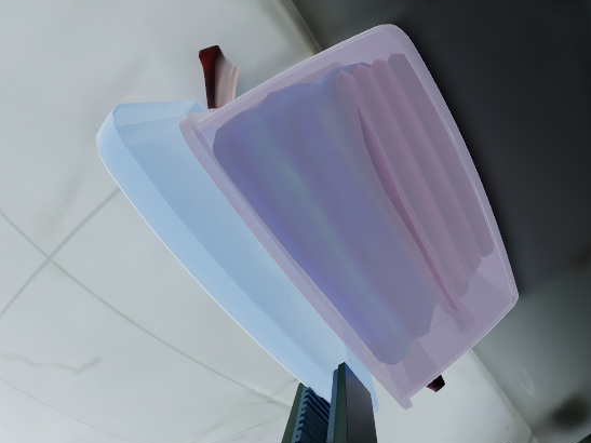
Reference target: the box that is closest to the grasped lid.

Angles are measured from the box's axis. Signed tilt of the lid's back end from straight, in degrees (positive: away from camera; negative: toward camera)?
+6°
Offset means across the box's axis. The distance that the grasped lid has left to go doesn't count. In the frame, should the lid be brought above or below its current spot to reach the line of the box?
Below
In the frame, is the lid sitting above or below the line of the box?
Above
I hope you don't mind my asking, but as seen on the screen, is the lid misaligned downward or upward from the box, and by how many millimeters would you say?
Upward, 17.1 mm
